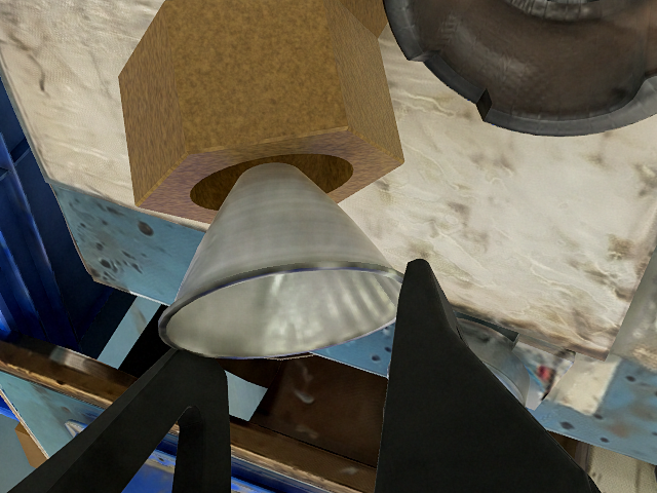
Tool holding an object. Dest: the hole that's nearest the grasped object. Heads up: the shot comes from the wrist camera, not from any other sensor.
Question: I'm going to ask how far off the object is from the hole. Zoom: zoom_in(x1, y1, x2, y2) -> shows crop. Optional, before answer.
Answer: zoom_in(70, 70, 420, 420)
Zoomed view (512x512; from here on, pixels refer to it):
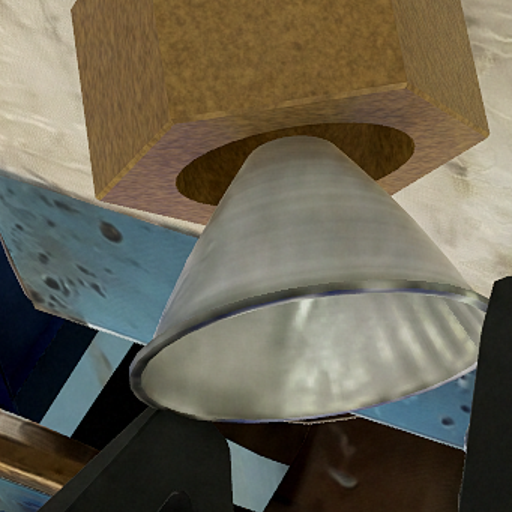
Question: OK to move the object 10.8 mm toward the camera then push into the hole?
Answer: Not yet. That move goes the wrong way. Swing the object's back end 12 degrees away from the camera, pivoting on its leading end. Shift the object 10.8 mm away from the camera. Then guide it straight in.
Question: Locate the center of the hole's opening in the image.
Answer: [296, 169]
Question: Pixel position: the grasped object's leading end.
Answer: [292, 161]
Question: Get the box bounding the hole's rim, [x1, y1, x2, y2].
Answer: [175, 122, 415, 207]
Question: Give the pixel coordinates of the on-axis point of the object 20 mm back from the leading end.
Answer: [311, 288]
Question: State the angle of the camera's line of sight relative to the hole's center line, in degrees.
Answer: 72
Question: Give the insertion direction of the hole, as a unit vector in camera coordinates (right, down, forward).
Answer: [-0.18, -0.96, 0.21]
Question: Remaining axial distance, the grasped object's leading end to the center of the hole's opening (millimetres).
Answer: 2.3 mm
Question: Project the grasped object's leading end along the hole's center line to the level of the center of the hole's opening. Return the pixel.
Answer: [290, 146]
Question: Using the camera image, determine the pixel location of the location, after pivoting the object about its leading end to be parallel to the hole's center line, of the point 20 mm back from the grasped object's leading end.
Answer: [316, 296]
